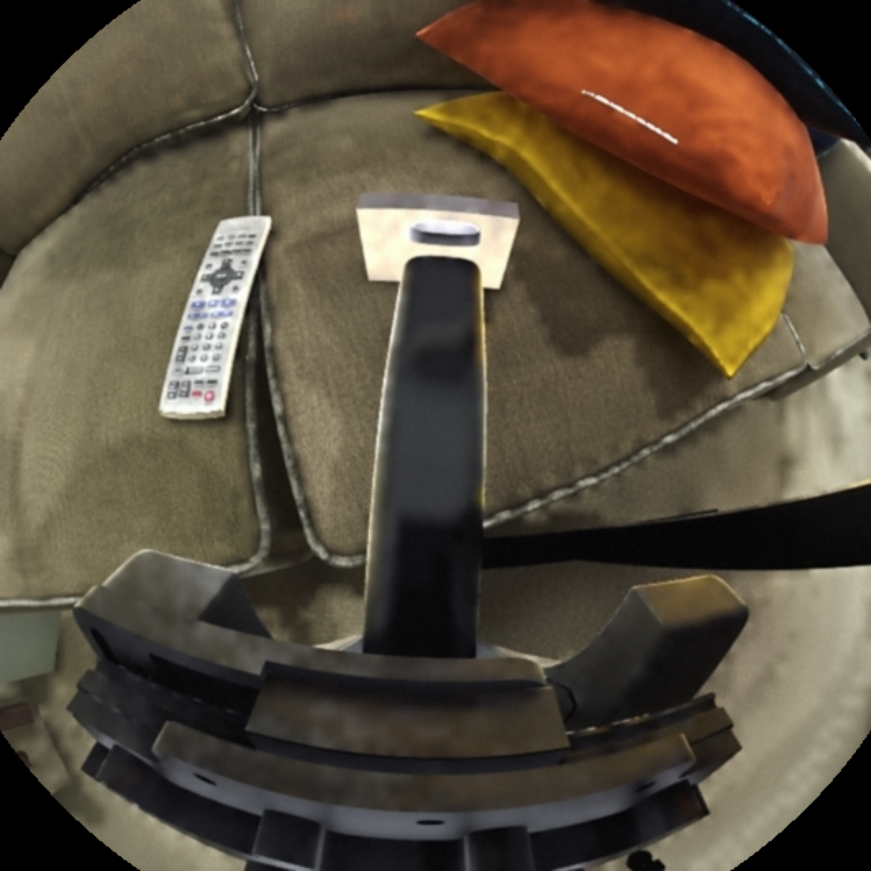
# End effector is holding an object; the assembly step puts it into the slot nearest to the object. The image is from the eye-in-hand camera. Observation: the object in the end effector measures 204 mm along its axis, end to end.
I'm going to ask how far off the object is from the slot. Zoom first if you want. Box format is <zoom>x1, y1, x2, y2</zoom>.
<zoom>220, 30, 760, 570</zoom>
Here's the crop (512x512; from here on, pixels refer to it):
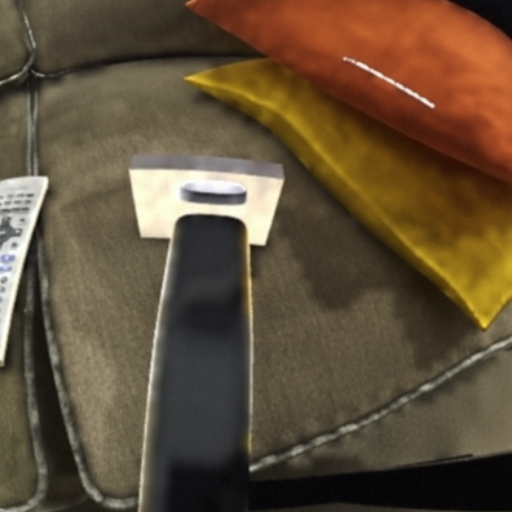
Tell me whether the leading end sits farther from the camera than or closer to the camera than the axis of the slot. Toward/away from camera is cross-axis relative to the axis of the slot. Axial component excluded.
Closer
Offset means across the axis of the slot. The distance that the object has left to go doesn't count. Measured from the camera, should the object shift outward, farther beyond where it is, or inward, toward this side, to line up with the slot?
Outward
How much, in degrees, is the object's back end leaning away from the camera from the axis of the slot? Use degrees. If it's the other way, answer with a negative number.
1
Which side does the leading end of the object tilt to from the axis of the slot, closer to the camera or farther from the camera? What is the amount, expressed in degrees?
1° closer
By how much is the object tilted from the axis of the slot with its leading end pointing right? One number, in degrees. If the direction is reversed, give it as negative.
0
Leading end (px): (211, 222)
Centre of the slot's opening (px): (213, 193)
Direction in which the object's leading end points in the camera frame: [0.06, -0.97, 0.25]
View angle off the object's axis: 49°
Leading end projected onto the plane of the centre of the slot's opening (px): (213, 185)
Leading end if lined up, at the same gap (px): (210, 230)
